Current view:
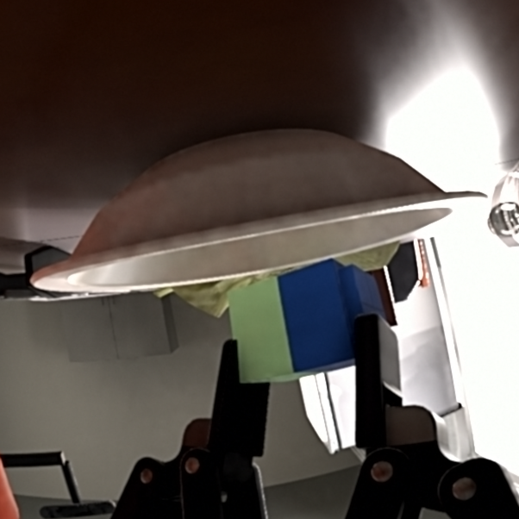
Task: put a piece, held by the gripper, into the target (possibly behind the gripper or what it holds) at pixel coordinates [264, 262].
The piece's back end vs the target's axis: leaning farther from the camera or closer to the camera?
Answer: closer
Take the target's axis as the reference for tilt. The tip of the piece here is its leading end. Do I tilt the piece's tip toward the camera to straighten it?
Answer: Yes.
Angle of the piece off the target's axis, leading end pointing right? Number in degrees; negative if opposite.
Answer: +1
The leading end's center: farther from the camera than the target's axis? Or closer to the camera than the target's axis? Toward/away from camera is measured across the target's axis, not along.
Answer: farther
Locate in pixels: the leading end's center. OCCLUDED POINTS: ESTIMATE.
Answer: [298, 284]
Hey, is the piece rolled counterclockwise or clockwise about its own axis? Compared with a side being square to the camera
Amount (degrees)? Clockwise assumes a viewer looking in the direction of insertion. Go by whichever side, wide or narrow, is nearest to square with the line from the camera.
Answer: counterclockwise, 24 degrees
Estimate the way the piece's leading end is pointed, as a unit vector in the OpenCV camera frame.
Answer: [-0.16, -0.81, 0.57]
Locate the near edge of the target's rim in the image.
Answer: [245, 240]
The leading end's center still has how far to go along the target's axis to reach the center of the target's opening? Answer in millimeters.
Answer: 9 mm
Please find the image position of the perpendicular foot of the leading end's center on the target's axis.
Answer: [269, 290]
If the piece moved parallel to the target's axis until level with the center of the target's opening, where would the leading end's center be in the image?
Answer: [293, 259]
